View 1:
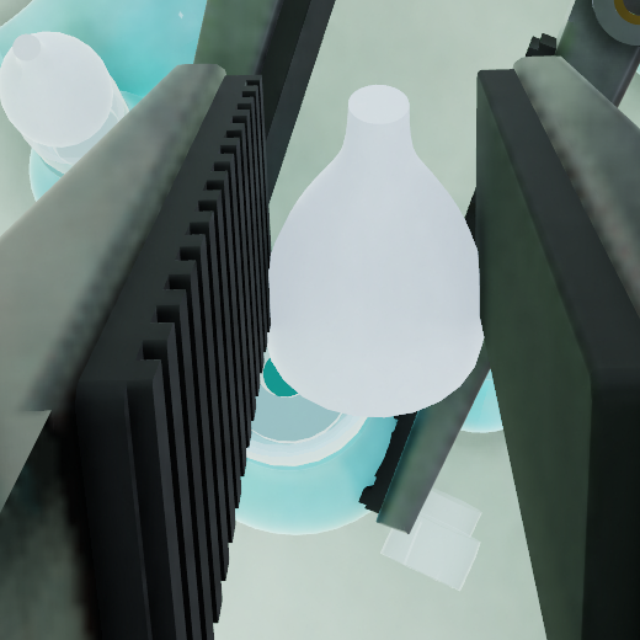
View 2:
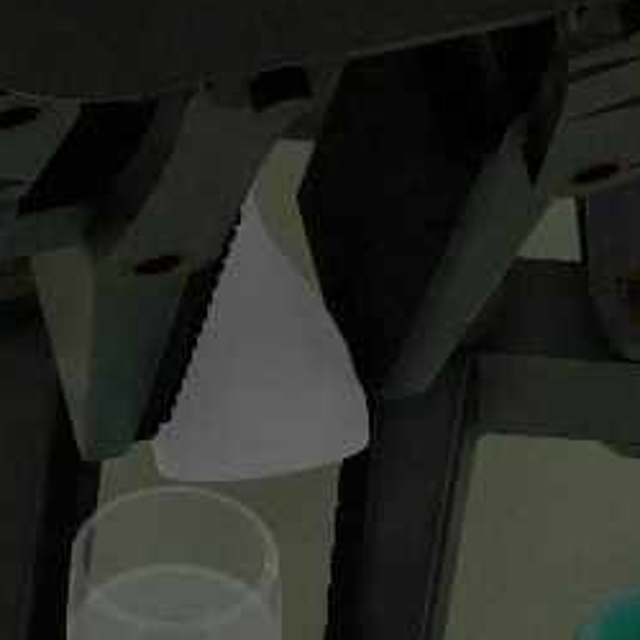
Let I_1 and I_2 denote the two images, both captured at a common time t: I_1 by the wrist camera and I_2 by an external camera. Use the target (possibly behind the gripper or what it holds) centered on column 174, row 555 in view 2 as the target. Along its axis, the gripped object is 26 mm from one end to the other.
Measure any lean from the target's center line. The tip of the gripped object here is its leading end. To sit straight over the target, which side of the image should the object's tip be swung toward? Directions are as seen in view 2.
Left
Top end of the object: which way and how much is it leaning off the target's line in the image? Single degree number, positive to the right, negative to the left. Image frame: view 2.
-8°
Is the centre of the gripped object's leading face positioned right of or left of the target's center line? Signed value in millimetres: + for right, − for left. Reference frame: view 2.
8.2
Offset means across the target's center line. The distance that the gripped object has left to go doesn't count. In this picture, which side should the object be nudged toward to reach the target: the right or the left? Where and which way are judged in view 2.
It should be nudged toward the left.
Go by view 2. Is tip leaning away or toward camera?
toward
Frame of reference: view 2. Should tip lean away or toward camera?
away
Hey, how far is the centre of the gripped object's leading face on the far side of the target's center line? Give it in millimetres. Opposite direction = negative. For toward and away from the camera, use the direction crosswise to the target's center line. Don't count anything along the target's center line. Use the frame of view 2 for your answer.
3.4
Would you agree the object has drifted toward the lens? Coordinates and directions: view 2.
No
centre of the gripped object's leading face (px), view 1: x=374, y=332
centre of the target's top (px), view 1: x=280, y=357
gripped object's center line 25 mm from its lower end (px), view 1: x=379, y=114
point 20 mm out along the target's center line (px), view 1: x=269, y=329
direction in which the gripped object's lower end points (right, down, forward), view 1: [-0.02, 0.65, 0.76]
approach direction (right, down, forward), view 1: [-0.03, 0.12, 0.99]
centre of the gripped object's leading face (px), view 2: x=264, y=456
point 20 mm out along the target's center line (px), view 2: x=173, y=397
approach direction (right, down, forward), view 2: [0.01, 0.71, 0.71]
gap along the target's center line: 9.5 mm
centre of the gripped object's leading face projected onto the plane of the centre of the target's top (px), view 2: x=263, y=530
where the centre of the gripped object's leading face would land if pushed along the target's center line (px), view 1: x=371, y=344
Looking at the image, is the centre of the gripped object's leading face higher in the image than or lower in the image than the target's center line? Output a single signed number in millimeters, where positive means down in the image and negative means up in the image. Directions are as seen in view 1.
-1.2
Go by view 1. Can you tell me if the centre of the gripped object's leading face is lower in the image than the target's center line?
no
